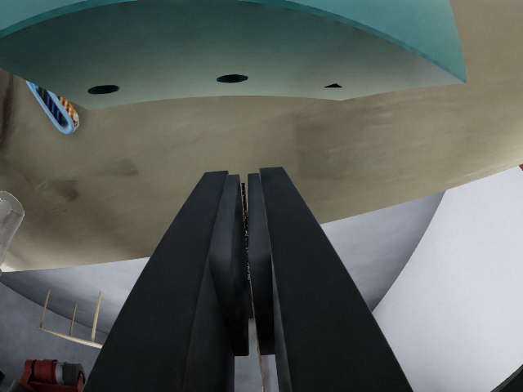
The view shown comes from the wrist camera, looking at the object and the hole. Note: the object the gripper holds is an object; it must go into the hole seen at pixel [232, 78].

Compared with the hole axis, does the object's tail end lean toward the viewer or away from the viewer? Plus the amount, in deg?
3° toward
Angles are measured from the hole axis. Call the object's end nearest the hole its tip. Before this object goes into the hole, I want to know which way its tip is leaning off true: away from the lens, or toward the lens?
Away from the lens
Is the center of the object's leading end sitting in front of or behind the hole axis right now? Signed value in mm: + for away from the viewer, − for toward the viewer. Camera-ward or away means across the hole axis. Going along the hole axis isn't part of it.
11.8
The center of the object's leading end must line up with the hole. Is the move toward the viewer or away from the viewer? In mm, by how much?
11.8 mm toward
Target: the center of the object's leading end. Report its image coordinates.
x=243, y=182
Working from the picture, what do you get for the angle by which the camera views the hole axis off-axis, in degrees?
74
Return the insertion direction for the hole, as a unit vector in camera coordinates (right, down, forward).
[-0.06, -0.97, -0.23]
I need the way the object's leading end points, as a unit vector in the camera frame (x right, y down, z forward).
[-0.07, -0.98, -0.18]
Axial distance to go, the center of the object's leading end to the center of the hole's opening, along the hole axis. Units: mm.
26.3 mm
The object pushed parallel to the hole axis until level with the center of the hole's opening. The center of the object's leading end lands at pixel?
x=236, y=89
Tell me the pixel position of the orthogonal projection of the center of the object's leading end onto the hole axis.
x=239, y=191
